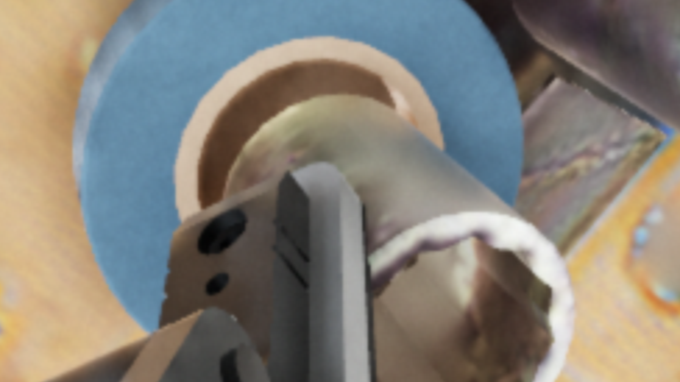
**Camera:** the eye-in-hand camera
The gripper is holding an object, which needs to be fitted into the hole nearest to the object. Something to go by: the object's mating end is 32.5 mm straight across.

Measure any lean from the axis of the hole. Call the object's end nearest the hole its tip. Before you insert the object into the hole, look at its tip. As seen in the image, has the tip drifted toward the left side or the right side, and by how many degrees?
The left side, 5 degrees
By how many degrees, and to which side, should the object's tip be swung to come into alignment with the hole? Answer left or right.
5 degrees, right
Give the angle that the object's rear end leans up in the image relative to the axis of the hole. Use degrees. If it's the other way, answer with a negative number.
-5
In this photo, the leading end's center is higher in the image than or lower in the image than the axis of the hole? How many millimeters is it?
lower, 2.4 mm
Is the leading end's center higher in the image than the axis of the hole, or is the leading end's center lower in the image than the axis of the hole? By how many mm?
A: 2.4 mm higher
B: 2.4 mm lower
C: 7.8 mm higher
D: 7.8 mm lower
B
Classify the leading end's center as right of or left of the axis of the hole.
right
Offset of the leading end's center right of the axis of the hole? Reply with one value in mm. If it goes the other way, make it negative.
1.1
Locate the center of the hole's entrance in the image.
(312, 172)
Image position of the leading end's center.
(327, 196)
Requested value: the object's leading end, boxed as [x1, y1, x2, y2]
[221, 93, 427, 296]
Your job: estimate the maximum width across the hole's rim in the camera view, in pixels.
237 px
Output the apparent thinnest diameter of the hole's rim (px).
214 px
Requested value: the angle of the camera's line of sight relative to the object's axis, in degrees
34 degrees
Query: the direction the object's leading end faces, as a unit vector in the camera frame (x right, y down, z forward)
[-0.33, -0.27, 0.91]
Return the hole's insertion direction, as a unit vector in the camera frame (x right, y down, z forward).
[-0.24, -0.19, 0.95]
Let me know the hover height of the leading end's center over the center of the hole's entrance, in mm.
4.0 mm
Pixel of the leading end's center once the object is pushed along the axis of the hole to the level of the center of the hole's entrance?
(319, 186)
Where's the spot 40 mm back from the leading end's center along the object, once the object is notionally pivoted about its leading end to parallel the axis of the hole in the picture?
(420, 324)
